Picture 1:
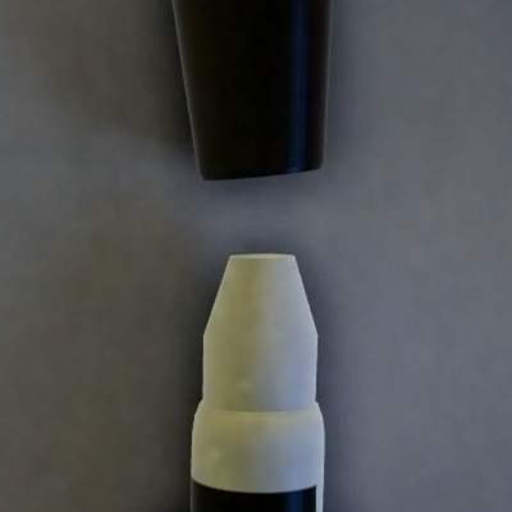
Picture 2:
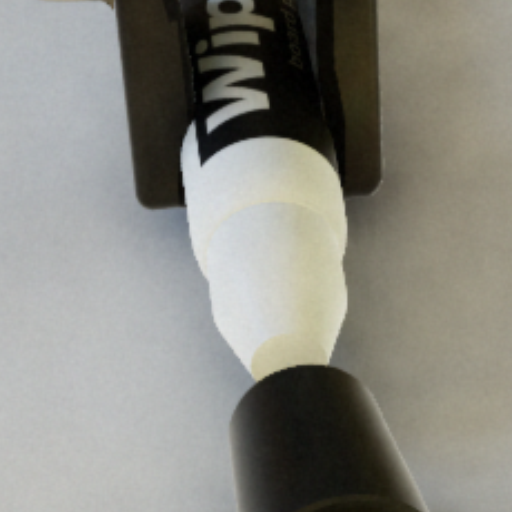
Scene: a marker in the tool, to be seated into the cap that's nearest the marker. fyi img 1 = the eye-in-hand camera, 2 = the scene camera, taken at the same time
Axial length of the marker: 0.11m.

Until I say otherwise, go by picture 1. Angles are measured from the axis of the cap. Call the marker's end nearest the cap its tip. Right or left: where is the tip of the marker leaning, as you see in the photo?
right
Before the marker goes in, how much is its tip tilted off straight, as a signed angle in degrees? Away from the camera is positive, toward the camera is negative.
+2.9°
